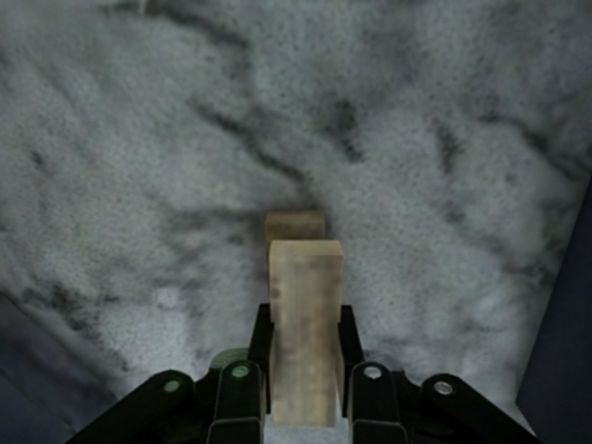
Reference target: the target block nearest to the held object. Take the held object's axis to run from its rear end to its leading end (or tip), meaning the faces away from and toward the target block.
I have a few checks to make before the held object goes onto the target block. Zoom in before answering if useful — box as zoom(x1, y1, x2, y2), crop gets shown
zoom(180, 150, 470, 440)
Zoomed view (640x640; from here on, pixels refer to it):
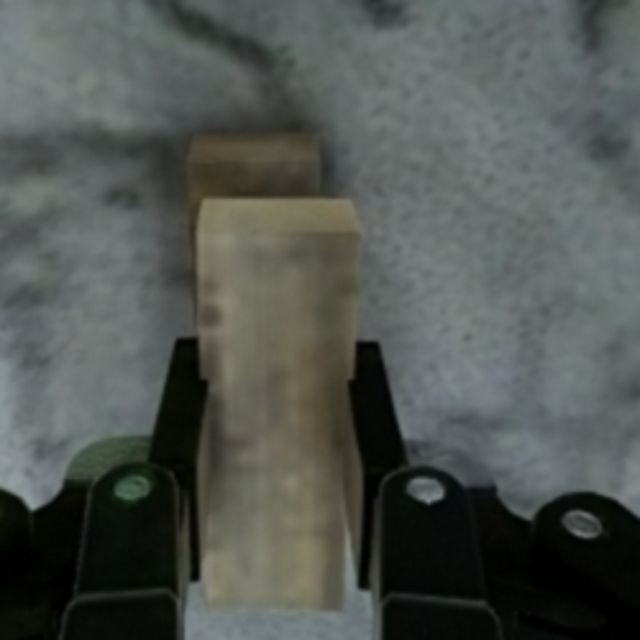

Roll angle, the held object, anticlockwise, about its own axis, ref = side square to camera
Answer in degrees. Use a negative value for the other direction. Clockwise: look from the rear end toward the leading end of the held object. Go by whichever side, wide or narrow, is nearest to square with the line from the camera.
-1

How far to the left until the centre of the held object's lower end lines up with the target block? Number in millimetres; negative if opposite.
+3.6

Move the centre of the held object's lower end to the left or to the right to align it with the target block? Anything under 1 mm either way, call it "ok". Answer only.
Left

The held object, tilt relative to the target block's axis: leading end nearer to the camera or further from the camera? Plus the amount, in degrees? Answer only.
4° further

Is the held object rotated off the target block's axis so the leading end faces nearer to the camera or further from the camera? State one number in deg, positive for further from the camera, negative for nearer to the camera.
+4
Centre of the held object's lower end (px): (275, 387)
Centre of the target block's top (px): (256, 329)
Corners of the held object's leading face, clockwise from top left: (202, 196), (351, 197), (337, 551), (210, 550)
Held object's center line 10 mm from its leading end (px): (275, 421)
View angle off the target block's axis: 34°
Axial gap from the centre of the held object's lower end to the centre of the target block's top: 19.6 mm
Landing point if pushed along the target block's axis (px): (274, 327)
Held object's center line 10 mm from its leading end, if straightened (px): (275, 424)
